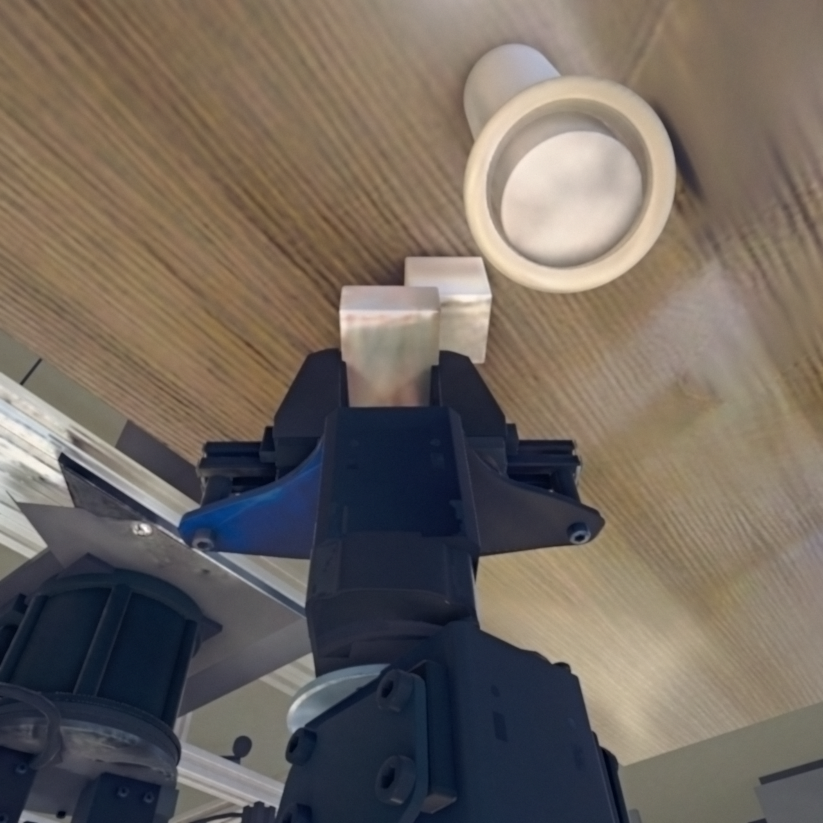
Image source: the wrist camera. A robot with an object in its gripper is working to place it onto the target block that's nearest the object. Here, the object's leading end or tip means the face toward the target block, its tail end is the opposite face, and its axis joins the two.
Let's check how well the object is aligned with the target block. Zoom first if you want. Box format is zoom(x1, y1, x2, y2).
zoom(190, 100, 560, 470)
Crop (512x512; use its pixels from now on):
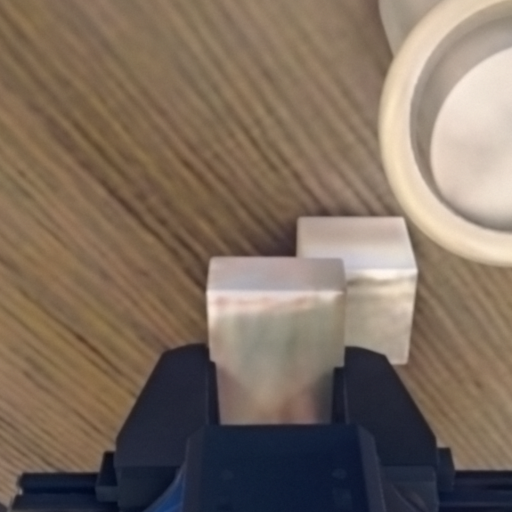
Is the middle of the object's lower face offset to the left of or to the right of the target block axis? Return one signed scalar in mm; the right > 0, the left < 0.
-20
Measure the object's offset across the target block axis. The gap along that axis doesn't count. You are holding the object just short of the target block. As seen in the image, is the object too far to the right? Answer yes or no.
No
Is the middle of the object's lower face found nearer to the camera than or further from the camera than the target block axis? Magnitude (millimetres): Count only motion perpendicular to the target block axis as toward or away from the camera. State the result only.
further, 1 mm
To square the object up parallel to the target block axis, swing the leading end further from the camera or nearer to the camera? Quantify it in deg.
0°
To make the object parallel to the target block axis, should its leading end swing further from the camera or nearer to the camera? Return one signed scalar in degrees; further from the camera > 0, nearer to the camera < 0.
0
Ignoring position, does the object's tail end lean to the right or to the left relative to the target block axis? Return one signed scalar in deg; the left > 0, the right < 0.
0
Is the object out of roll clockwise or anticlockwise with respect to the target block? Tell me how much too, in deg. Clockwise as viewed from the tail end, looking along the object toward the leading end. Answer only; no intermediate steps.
0°
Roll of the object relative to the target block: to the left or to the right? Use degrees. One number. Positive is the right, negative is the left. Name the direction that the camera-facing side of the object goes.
0
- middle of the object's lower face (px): [276, 369]
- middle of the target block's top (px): [356, 319]
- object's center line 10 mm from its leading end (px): [276, 394]
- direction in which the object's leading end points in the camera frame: [-0.03, -0.63, 0.78]
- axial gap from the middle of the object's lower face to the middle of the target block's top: 18 mm
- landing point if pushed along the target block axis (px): [276, 327]
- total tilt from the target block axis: 0°
